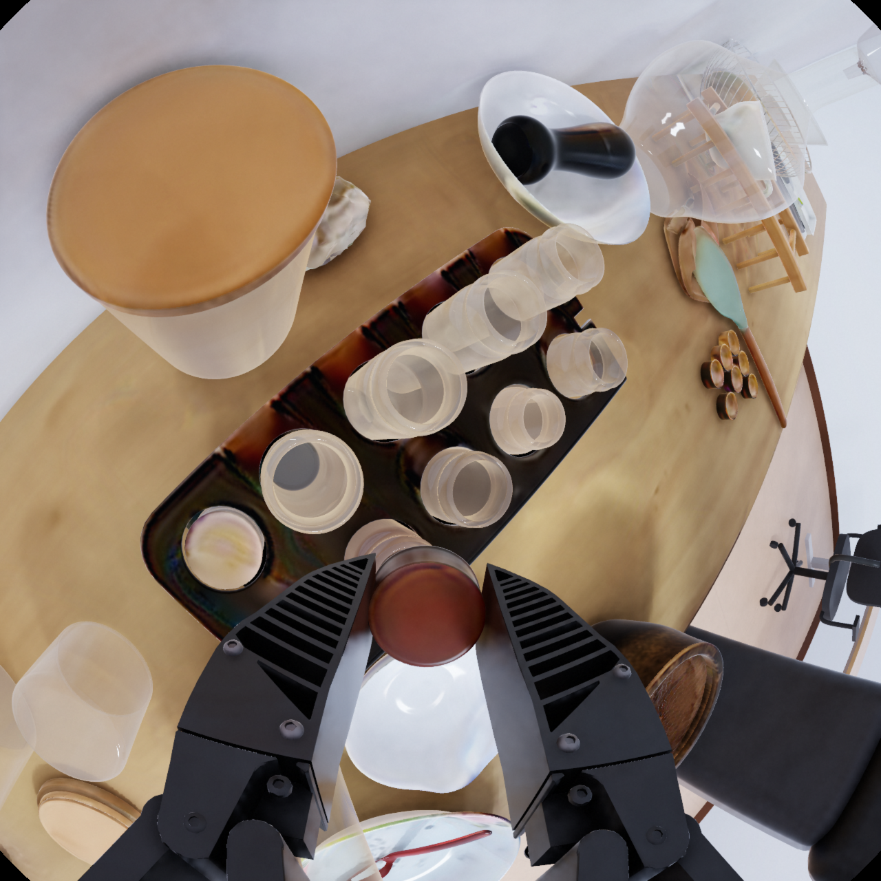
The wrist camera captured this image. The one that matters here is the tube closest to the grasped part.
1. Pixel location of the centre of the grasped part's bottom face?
[425, 597]

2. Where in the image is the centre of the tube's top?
[409, 582]

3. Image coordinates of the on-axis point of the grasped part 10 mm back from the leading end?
[426, 610]

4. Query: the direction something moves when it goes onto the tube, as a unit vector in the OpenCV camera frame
[-0.39, 0.01, 0.92]

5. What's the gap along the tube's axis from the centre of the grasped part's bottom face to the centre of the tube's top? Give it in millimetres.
12.8 mm

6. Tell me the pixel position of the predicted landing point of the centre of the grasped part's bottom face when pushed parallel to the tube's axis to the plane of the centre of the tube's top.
[410, 583]

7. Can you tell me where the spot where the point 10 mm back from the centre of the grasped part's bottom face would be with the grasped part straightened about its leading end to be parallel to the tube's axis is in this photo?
[439, 609]

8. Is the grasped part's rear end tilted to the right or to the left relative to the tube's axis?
left

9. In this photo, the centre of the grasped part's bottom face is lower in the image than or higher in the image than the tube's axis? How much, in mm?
lower, 0.4 mm

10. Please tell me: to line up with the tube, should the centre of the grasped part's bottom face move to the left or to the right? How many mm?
left, 0.2 mm
